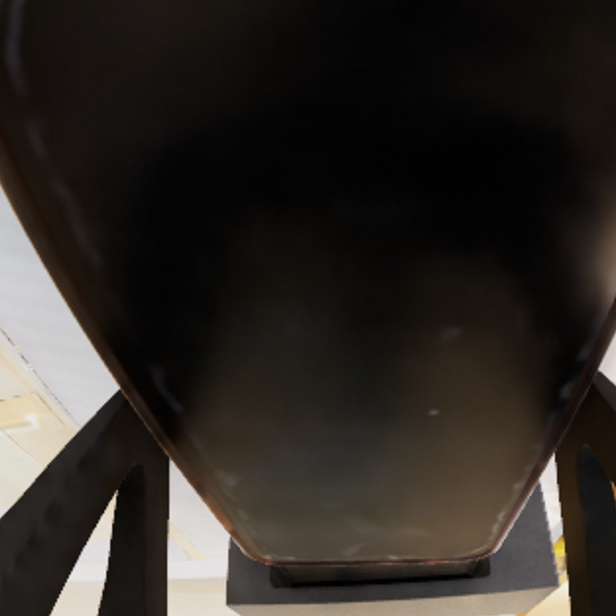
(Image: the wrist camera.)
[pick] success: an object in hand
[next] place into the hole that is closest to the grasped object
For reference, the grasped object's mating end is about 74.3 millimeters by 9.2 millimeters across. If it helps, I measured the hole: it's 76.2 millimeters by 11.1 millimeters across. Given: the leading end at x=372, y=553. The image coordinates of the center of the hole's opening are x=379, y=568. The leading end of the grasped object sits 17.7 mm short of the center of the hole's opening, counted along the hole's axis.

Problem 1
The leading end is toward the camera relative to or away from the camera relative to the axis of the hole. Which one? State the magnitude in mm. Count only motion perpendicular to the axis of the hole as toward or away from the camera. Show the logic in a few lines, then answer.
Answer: Leading end at x=372, y=553, hole at x=379, y=568
Gap along the axis ≈ 17.7 mm
Pushed straight in, it lands at x=374, y=569
Its miss has a component of 0.1 px toward the camera
Scale that way ≈ 2.81 px/mm
Offset = 0.1 / 2.81 = 0.0 mm
Answer: 0.0 mm
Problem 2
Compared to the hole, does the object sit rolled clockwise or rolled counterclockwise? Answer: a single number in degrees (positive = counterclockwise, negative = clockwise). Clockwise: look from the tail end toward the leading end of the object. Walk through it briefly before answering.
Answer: Across its leading end, its midline runs from x=273, y=554 to x=472, y=549
Matched to the hole, that would run from x=273, y=557 to x=472, y=547
So it's rolled about 2° clockwise
Answer: -2
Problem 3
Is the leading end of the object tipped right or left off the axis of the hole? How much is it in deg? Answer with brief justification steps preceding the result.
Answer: Leading end at x=372, y=553
50 mm back along its center line: x=364, y=475
If it were straight, that would be at x=365, y=478
The difference has a component of 0.8 px left
At about 4.75 px/mm, that's 0.8 / 4.75 = 0.2 mm
Its tail end leans asin(0.2 / 50) = 0° that way
Answer: 0 deg
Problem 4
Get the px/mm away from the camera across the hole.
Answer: 2.8
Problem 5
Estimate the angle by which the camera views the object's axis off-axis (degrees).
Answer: 19 deg
